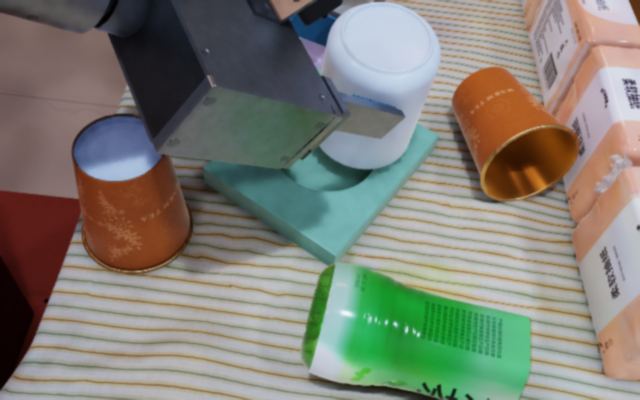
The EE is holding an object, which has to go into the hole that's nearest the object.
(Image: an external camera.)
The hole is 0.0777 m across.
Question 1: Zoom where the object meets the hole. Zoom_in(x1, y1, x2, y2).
zoom_in(220, 0, 530, 310)
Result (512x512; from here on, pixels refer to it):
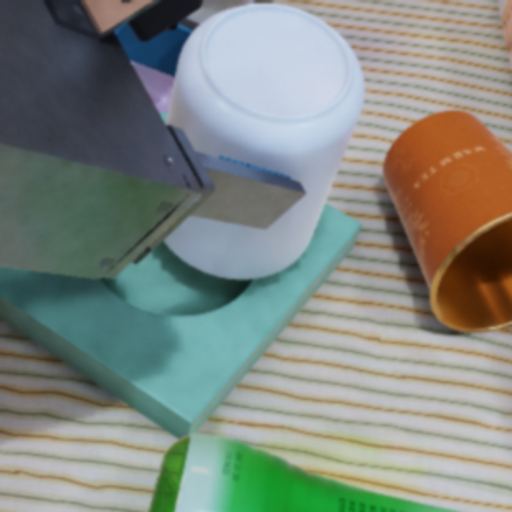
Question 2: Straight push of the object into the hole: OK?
Not yet. Tilt the object's top 2 deg left and 7 deg away from the camera, pivoting on its leading end. Move the object 23 mm left and 19 mm toward the camera. Then guide it straight in.
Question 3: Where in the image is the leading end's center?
(233, 210)
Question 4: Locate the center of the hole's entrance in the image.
(173, 247)
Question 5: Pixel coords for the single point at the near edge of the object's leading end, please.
(221, 278)
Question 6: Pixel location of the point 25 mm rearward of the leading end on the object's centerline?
(242, 176)
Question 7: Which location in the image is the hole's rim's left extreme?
(89, 232)
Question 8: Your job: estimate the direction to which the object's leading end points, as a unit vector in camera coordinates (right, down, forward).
[-0.11, 0.49, 0.87]
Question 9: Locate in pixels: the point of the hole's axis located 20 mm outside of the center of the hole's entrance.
(178, 217)
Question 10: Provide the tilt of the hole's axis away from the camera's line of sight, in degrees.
41
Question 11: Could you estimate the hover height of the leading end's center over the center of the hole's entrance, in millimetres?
11
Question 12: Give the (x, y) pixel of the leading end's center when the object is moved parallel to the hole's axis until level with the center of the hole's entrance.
(229, 226)
